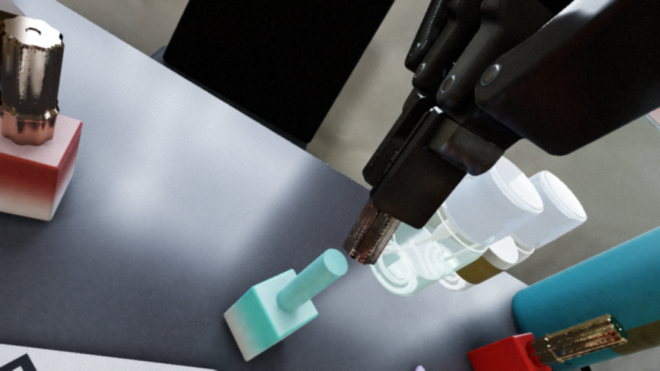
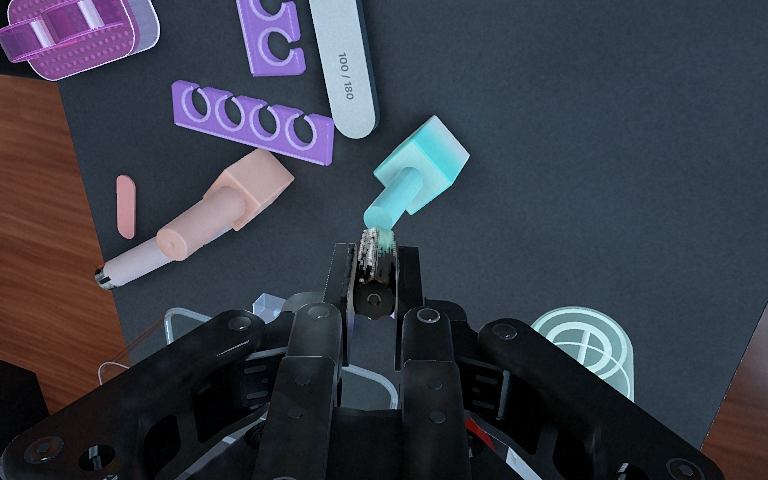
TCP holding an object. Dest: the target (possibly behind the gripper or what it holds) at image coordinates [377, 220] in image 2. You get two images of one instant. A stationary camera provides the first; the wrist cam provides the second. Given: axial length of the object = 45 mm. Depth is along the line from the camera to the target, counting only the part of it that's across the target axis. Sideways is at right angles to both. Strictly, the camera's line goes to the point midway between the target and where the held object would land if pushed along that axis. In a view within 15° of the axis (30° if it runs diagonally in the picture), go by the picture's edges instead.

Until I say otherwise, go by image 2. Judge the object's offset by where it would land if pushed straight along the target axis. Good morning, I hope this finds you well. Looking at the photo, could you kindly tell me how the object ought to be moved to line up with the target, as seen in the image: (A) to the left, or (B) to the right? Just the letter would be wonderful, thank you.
A
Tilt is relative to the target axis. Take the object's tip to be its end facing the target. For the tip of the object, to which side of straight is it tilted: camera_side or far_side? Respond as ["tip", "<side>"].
["tip", "far_side"]
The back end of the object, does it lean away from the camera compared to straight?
No
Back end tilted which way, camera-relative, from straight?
Toward the camera.
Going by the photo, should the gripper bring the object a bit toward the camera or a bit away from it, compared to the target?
A bit toward the camera, 3.2 mm.
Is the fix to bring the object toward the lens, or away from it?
Toward the lens, 3.2 mm.
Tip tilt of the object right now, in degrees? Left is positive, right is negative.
+11°
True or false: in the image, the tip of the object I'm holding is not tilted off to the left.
False
